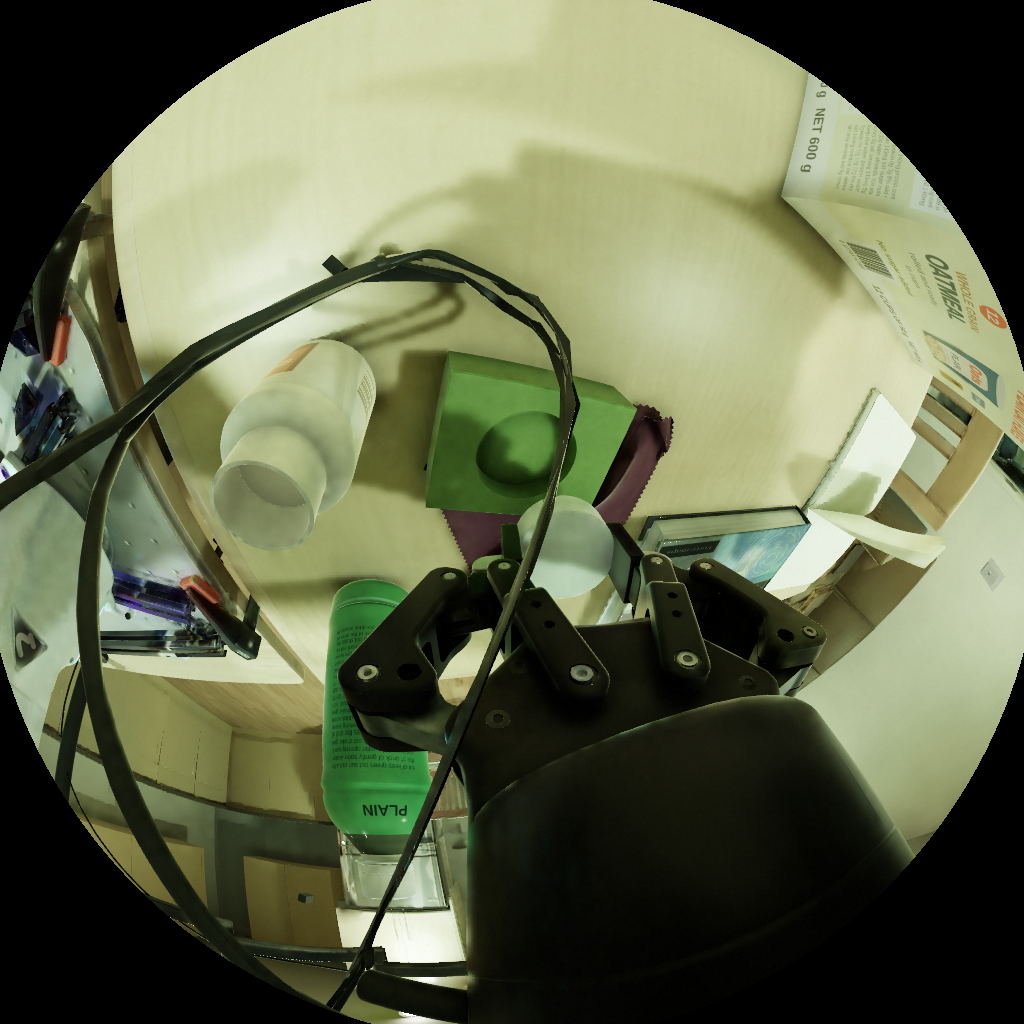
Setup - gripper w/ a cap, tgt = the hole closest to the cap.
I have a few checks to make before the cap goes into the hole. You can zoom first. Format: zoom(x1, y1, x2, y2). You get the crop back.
zoom(410, 360, 660, 610)
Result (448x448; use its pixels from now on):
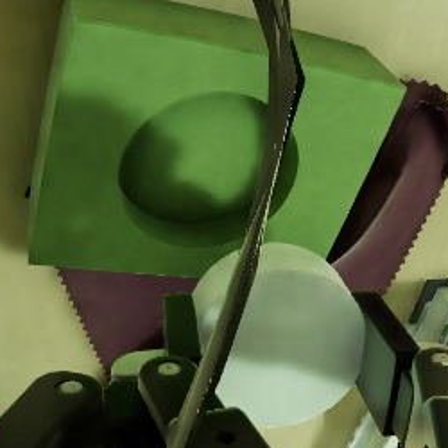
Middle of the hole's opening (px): [210, 175]
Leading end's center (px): [268, 321]
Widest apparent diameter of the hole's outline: 185 px
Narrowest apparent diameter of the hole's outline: 150 px
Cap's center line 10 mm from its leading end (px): [275, 338]
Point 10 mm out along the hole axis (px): [219, 197]
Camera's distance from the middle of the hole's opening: 17.0 cm
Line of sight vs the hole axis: 36°
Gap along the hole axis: 24 mm
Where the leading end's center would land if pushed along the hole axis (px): [245, 262]
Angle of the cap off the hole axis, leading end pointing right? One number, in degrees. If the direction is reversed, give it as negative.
1
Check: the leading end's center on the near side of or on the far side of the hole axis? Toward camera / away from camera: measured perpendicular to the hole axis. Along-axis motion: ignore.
Far side
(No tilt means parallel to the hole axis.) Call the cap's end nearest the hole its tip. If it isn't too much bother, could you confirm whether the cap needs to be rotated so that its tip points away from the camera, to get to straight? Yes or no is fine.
No
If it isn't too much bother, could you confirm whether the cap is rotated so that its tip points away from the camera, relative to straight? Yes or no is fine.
Yes
